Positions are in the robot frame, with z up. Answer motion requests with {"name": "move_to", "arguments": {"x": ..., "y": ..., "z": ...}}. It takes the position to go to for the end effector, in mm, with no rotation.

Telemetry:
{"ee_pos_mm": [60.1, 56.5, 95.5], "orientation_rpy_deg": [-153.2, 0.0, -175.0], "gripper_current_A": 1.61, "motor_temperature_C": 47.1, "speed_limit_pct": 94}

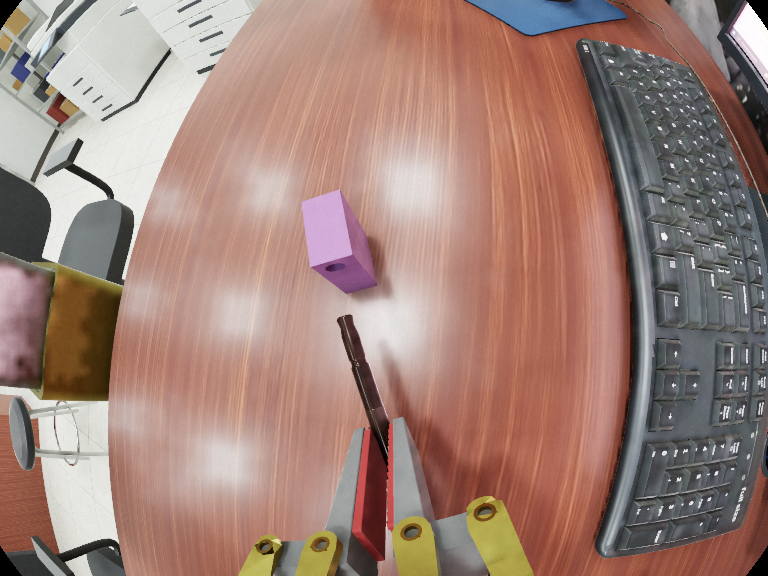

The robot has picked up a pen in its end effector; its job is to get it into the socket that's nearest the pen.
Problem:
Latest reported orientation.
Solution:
[-153.2, 0.0, -175.0]
